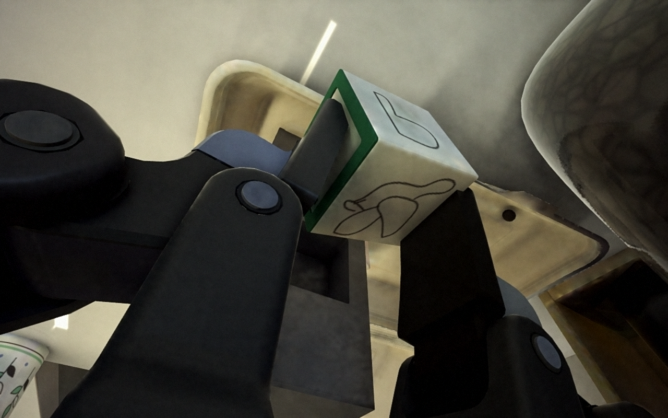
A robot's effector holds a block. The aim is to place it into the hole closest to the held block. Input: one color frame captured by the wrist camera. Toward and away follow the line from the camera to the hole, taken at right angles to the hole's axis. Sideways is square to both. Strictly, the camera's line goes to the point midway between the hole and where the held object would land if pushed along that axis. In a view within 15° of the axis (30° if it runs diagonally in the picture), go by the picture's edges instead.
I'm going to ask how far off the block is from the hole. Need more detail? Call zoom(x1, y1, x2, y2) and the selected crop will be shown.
zoom(170, 20, 470, 320)
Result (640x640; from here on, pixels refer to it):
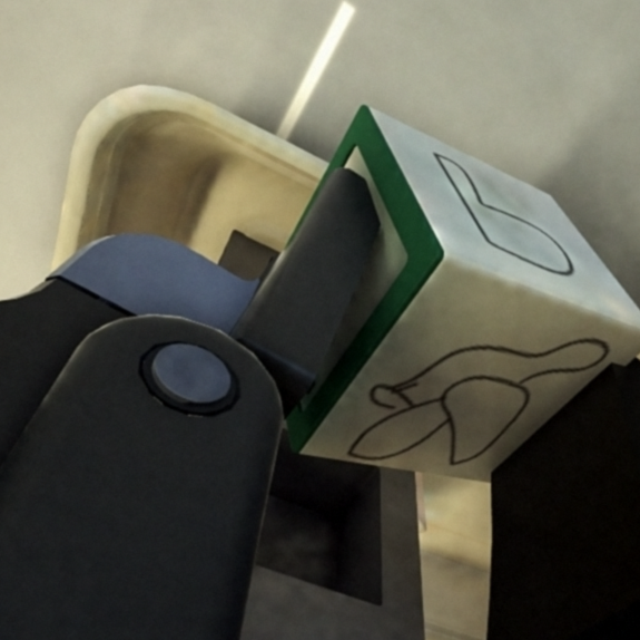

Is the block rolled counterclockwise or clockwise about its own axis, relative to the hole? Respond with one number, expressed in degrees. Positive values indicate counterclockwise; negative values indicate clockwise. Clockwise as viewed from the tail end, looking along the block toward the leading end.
17.5

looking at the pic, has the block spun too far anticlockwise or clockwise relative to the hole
anticlockwise

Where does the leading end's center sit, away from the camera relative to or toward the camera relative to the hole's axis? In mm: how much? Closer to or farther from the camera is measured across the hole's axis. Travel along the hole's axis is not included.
Away, 0.3 mm

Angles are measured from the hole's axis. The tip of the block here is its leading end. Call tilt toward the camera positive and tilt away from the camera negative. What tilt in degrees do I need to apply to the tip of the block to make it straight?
+2.1°

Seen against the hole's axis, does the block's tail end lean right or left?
Right

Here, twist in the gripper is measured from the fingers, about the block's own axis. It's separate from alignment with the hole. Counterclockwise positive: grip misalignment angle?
+25.6°

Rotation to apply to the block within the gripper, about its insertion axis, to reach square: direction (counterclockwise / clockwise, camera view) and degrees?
clockwise, 25.6°
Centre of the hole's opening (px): (295, 497)
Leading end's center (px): (375, 387)
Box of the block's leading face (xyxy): [259, 293, 494, 486]
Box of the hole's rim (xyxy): [176, 402, 381, 607]
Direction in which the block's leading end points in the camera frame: [-0.48, 0.64, 0.60]
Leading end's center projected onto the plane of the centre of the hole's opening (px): (299, 498)
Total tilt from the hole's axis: 3.1°
